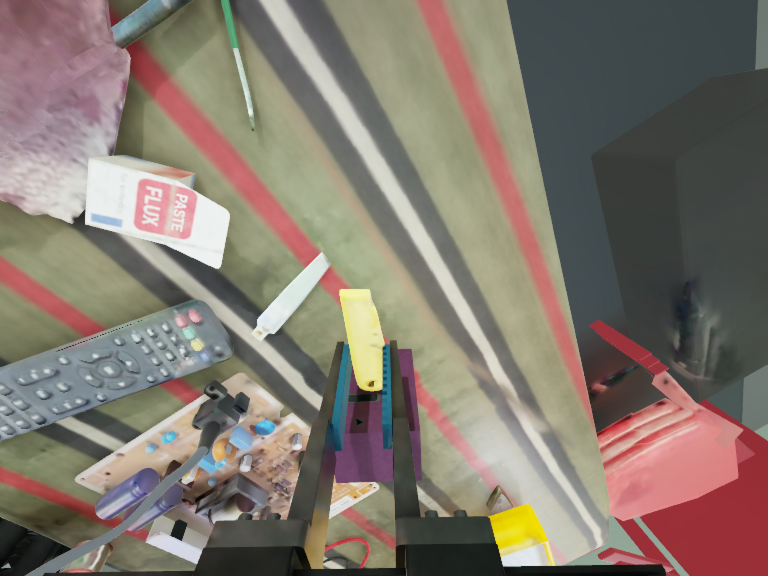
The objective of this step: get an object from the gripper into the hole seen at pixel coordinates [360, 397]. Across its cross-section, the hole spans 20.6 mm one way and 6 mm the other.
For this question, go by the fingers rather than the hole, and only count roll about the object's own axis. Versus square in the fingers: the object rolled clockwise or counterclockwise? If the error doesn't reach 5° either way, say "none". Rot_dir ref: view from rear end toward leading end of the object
none
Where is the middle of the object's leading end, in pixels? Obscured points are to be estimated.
[373, 388]
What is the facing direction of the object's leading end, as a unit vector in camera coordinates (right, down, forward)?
[0.06, 0.69, 0.72]
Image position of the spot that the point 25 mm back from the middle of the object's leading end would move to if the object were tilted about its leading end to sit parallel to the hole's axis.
[369, 356]
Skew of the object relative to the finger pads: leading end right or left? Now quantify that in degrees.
2° right
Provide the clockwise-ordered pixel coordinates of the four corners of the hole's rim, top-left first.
[345, 395], [377, 393], [376, 400], [344, 402]
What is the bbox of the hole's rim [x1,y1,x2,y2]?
[344, 393, 377, 402]
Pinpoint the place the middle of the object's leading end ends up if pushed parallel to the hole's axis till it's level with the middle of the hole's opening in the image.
[374, 396]
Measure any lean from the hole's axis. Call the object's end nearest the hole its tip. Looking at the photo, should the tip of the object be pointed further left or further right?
It should be pointed further left.
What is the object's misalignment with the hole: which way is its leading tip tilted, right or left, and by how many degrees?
Right, 2 degrees
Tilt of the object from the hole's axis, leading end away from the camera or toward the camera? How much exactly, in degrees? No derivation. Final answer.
20° away
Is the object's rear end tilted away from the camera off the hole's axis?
no
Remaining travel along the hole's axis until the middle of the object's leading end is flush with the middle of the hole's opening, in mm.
6.5 mm
